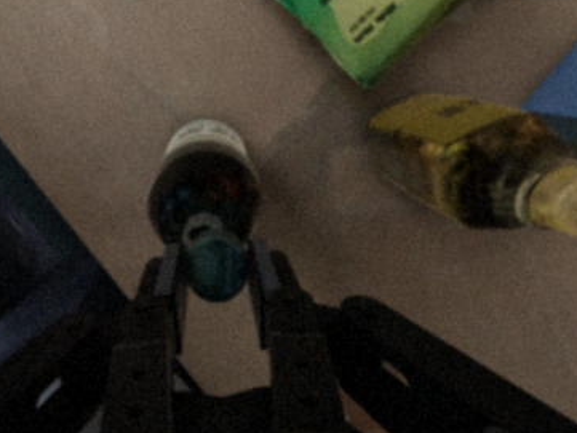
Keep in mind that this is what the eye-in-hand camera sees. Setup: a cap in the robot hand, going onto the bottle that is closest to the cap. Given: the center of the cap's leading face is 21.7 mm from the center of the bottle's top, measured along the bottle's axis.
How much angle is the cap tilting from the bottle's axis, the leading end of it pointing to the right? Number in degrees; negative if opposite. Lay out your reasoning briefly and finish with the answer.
Leading end at [216, 258]
10 mm back along its center line: [216, 266]
If it were straight, that would be at [217, 271]
The difference has a component of 0.7 px to the left
At about 2.71 px/mm, that's 0.7 / 2.71 = 0.3 mm
Its rear end leans asin(0.3 / 10) = 2° that way, so its leading end points to the right
Answer: 2
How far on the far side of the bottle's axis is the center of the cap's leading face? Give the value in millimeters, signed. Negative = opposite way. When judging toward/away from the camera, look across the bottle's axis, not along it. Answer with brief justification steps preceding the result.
Leading end at [216, 258], bottle at [204, 241]
Gap along the axis ≈ 21.7 mm
Pushed straight on, it lands at [215, 234]
Its miss has a component of 6.8 px nearer to the camera
Scale that way ≈ 2.04 px/mm
Offset = 6.8 / 2.04 = 3.3 mm
Answer: -3.3
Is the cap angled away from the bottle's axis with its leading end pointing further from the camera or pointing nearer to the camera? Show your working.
If it were straight, the cap would be seen about 28° from end-on
It's seen about 17° from end-on
Its rear end leans 28 - 17 = 11° nearer to the camera, so its leading end points further from the camera
Answer: Further
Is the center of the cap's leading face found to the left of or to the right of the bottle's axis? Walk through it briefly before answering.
Leading end at [216, 258], bottle at [204, 241]
Gap along the axis ≈ 21.7 mm
Pushed straight on, it lands at [215, 234]
Its miss has a component of 11.5 px to the right
Scale that way ≈ 2.24 px/mm
Offset = 11.5 / 2.24 = 5.1 mm
Answer: Right
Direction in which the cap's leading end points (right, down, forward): [0.01, -0.10, 0.99]
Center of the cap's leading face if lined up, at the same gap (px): [203, 265]
